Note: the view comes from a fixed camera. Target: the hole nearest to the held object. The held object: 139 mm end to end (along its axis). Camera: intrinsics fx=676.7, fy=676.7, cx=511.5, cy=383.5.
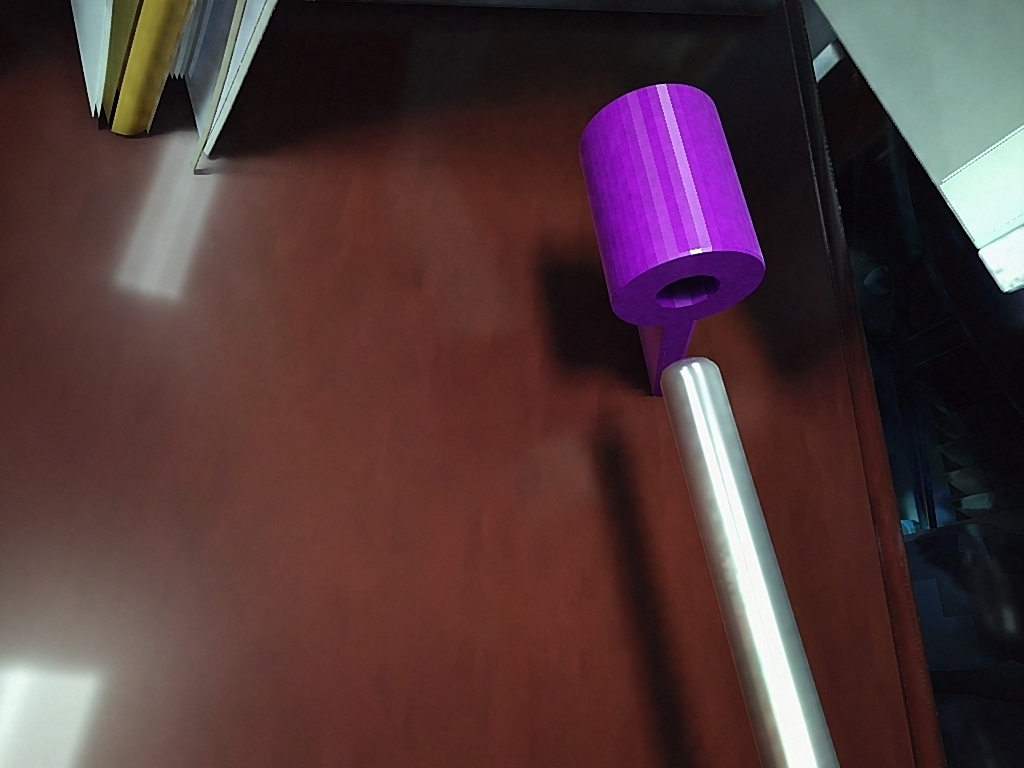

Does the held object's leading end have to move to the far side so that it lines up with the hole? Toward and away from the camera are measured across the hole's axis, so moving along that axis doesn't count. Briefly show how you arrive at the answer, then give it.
Leading end at [685, 363], hole at [687, 292]
Gap along the axis ≈ 11.7 mm
Pushed straight in, it lands at [670, 302]
Its miss has a component of 5.7 px to the far side
Scale that way ≈ 2.44 px/mm
Offset = 5.7 / 2.44 = 2.3 mm
Answer: No
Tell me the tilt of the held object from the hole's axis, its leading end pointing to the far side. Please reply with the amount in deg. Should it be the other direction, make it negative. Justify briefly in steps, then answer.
If it were straight, the held object would be seen about 70° from end-on
It's seen about 69° from end-on
Its tail end leans 70 - 69 = 1° to the near side, so its leading end points to the far side
Answer: 1
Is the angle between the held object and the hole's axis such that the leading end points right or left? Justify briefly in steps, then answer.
Leading end at [685, 363]
50 mm back along its center line: [775, 680]
If it were straight, that would be at [764, 681]
The difference has a component of 10.9 px right
At about 7.3 px/mm, that's 10.9 / 7.3 = 1.5 mm
Its tail end leans asin(1.5 / 50) = 2° that way, so its leading end points left
Answer: Left
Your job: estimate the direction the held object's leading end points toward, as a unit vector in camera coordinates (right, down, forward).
[-0.16, -0.91, 0.38]
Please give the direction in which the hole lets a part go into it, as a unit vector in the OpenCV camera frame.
[-0.14, -0.92, 0.36]
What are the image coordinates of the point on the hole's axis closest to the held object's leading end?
[703, 353]
